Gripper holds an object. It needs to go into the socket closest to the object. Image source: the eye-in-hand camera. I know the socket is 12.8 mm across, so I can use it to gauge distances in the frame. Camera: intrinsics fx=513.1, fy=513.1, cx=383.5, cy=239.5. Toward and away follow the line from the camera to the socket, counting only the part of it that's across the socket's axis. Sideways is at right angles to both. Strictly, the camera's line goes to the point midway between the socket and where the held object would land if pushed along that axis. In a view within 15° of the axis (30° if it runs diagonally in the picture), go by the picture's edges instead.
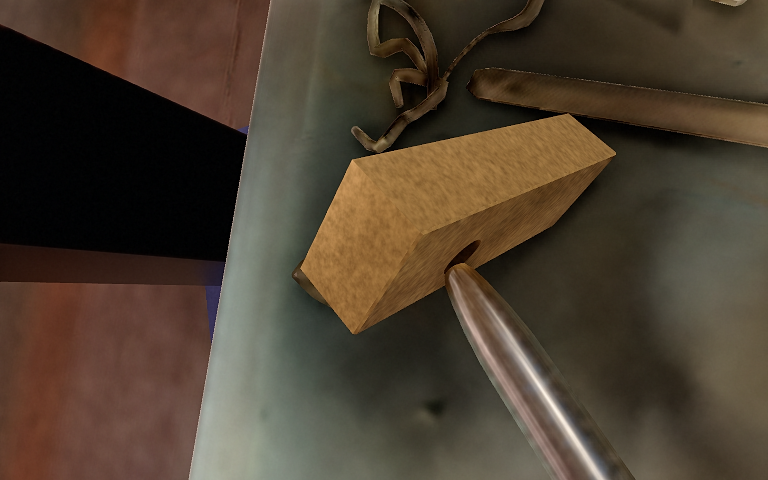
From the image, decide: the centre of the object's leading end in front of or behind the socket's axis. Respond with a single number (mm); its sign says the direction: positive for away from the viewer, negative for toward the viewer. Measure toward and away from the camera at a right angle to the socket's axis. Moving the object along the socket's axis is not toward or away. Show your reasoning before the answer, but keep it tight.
Leading end at (454, 269), socket at (462, 257)
Gap along the axis ≈ 0.6 mm
Pushed straight in, it lands at (452, 267)
Its miss has a component of 0.9 px away from the viewer
Scale that way ≈ 0.83 px/mm
Offset = 0.9 / 0.83 = 1.1 mm
=> 1.1
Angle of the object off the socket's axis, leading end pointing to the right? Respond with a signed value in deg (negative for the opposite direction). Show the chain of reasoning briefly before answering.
Leading end at (454, 269)
50 mm back along its center line: (572, 451)
If it were straight, that would be at (601, 426)
The difference has a component of 36.2 px to the left
At about 4.51 px/mm, that's 36.2 / 4.51 = 8.0 mm
Its tail end leans asin(8.0 / 50) = 9° that way, so its leading end points to the right
=> 9
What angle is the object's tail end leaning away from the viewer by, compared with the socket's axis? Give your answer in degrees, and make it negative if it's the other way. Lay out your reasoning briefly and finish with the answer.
If it were straight, the object would be seen about 78° from end-on
It's seen about 67° from end-on
Its tail end leans 78 - 67 = 11° toward the viewer, so its leading end points away from the viewer
=> -11
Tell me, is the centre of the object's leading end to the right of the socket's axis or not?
no
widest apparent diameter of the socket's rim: 49 px
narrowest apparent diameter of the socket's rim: 11 px
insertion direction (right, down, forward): [-0.63, -0.70, 0.34]
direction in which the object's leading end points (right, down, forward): [-0.44, -0.75, 0.50]
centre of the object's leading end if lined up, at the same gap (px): (464, 258)
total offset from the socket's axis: 3.9 mm
